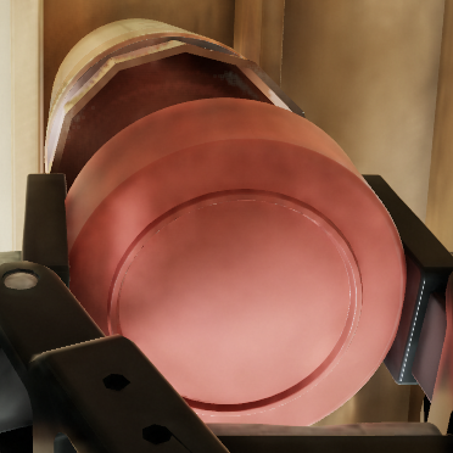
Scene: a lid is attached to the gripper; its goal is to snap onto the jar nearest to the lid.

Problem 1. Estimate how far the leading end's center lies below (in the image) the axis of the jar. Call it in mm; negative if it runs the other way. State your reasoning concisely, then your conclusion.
Leading end at (212, 250), jar at (183, 180)
Gap along the axis ≈ 8.8 mm
Pushed straight on, it lands at (204, 237)
Its miss has a component of 57.0 px down in the image
Scale that way ≈ 5.24 px/mm
Offset = 57.0 / 5.24 = 10.9 mm
So: 10.9

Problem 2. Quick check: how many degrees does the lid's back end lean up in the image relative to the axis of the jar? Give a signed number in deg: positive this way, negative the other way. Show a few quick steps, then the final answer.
Leading end at (212, 250)
20 mm back along its center line: (235, 307)
If it were straight, that would be at (234, 286)
The difference has a component of 21.2 px down in the image
At about 6.14 px/mm, that's 21.2 / 6.14 = 3.5 mm
Its back end leans asin(3.5 / 20) = 10° that way, so its leading end points up in the image
So: -10

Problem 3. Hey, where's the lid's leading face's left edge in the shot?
(53, 251)

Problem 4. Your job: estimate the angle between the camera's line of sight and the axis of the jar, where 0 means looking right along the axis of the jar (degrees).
14

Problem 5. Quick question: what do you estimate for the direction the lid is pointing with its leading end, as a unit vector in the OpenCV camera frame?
[-0.01, -0.36, 0.93]

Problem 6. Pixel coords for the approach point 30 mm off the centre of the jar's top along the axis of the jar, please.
(210, 220)

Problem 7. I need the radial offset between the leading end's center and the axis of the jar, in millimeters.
11.7
